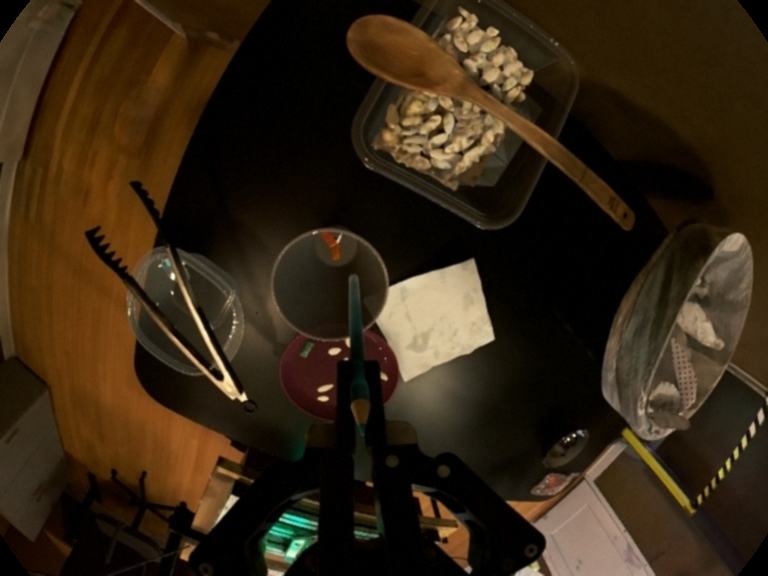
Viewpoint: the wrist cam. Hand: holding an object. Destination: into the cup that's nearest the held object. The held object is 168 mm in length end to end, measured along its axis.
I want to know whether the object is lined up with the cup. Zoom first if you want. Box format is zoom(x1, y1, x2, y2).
zoom(210, 120, 470, 380)
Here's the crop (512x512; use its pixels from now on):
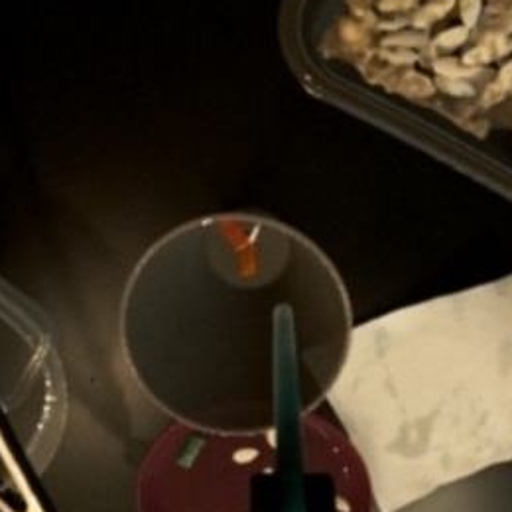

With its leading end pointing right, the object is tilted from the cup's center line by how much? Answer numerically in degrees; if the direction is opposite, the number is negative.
1

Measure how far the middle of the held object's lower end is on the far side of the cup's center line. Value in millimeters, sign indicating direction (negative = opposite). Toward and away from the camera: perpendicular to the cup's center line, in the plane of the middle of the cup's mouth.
-9.7

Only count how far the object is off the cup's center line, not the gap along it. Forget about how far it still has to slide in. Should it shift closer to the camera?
No

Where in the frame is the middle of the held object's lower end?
(283,311)

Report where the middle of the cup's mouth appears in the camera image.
(235,331)

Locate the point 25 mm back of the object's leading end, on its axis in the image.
(284,332)

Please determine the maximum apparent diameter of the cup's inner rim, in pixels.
223

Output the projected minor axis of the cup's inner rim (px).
210

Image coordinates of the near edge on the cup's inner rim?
(239,219)

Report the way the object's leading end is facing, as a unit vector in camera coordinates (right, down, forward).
[-0.10, -0.34, 0.94]

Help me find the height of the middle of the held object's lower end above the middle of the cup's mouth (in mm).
0.4

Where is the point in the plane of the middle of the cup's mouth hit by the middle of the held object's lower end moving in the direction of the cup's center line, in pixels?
(283,311)

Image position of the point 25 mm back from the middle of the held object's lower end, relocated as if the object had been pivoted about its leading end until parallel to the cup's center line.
(284,331)

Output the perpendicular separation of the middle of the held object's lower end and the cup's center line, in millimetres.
21.9
